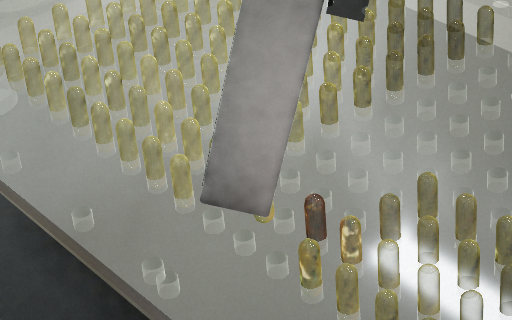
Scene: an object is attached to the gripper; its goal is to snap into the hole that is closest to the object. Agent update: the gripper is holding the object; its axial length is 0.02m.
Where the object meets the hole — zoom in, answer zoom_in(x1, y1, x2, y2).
zoom_in(230, 180, 330, 280)
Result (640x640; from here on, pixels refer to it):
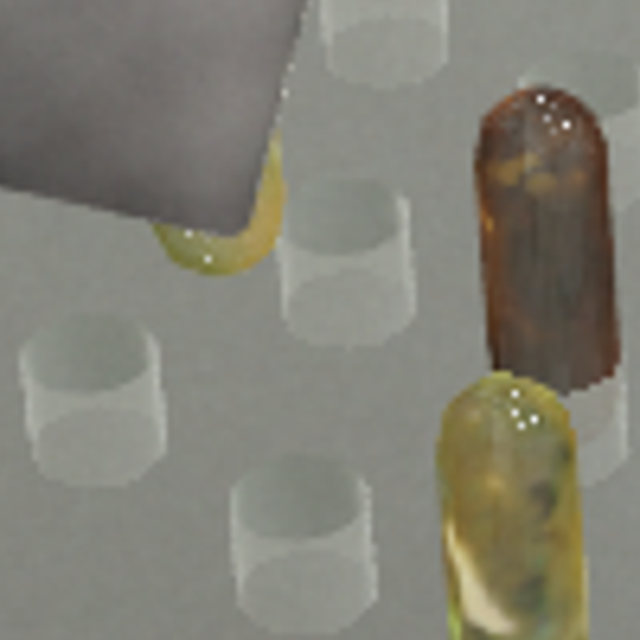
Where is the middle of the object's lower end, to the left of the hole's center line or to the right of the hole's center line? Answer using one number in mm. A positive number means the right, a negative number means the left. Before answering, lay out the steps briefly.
Bottom at (224, 265), hole at (298, 498)
Gap along the axis ≈ 12.9 mm
Pushed straight in, it lands at (246, 494)
Its miss has a component of 51.2 px to the left
Scale that way ≈ 22.05 px/mm
Offset = 51.2 / 22.05 = 2.3 mm
Answer: -2.3
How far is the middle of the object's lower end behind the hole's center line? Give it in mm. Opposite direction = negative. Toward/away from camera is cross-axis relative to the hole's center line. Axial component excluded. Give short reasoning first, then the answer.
Bottom at (224, 265), hole at (298, 498)
Gap along the axis ≈ 12.9 mm
Pushed straight in, it lands at (246, 494)
Its miss has a component of 8.6 px away from the viewer
Scale that way ≈ 13.47 px/mm
Offset = 8.6 / 13.47 = 0.6 mm
Answer: 0.6
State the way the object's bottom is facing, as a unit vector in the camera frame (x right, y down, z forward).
[0.11, 0.83, 0.54]
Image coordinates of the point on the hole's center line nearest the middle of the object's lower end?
(277, 268)
